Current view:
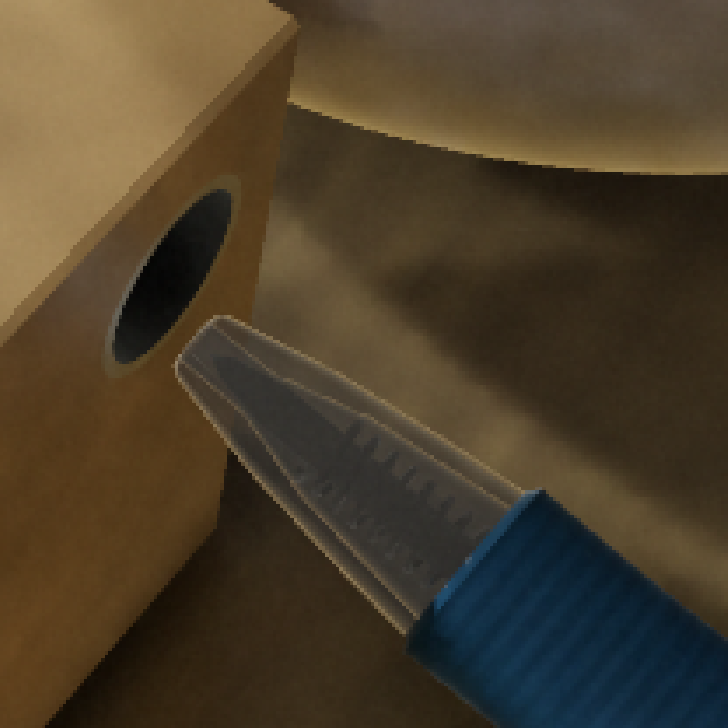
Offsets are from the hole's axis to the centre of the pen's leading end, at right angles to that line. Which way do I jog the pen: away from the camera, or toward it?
toward

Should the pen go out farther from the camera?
No

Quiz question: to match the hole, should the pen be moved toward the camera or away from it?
Toward it

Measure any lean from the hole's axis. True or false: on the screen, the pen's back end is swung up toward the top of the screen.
False

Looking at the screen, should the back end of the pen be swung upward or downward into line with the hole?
upward

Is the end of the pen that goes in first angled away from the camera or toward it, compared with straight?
toward

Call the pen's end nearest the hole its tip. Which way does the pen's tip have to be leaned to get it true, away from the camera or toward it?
Away

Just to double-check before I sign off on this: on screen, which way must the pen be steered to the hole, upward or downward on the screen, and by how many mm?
Upward, 2.1 mm
